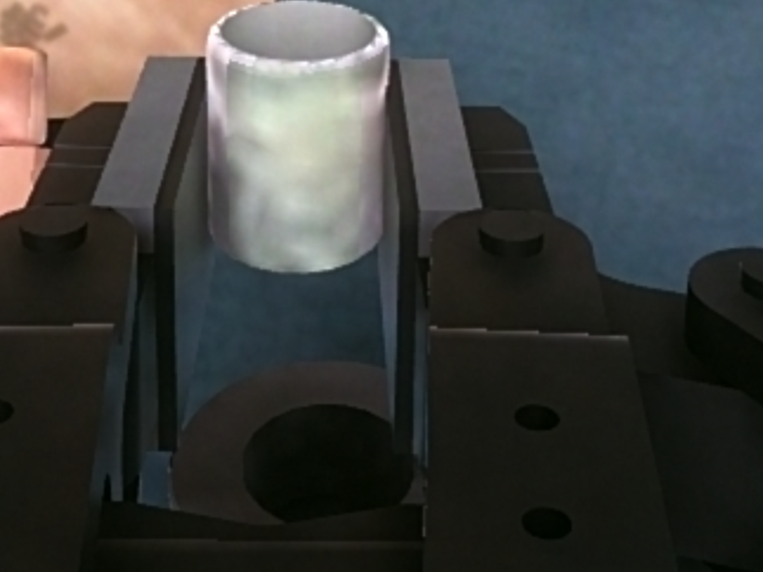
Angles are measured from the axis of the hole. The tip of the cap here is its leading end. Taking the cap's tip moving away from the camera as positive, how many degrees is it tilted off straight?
-6°

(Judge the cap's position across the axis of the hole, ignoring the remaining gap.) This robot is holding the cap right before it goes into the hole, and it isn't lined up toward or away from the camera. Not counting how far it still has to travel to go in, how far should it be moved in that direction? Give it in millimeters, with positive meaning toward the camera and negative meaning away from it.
+2.2 mm

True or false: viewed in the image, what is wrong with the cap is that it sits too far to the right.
False

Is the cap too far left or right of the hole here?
left
